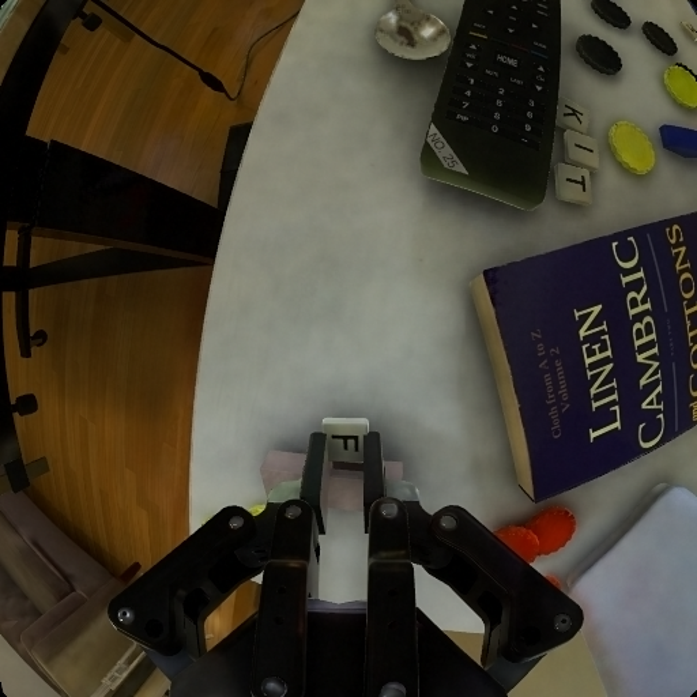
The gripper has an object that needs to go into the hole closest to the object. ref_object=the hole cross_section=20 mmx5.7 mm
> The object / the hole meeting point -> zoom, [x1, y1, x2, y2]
[290, 390, 430, 530]
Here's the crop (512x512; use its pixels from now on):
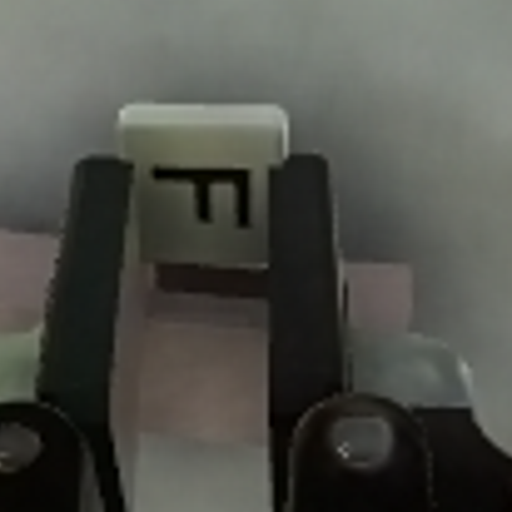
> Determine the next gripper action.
Swing the object's tail end 8 degrees toward the viewer, pivoting on its leading end. Twist it 4 degrees clockwise, as seen from its tail end. Shift the object 2.4 mm to the right and 5.9 mm away from the viewer. Then slide it straight in.
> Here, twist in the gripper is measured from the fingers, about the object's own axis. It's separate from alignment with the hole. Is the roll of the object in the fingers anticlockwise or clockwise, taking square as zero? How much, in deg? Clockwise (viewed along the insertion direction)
Clockwise, 5 degrees
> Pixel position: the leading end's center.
(205, 257)
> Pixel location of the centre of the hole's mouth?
(226, 281)
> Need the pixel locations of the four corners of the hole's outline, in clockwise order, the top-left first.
(154, 260), (307, 273), (302, 302), (145, 289)
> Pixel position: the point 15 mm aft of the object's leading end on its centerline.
(202, 146)
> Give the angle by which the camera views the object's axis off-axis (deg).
58 degrees
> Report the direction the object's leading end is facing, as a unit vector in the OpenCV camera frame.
[0.03, 0.97, 0.23]
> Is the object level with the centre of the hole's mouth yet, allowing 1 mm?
No
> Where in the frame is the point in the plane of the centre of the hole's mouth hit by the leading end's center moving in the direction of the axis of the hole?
(208, 313)
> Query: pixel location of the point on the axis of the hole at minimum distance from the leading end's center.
(224, 225)
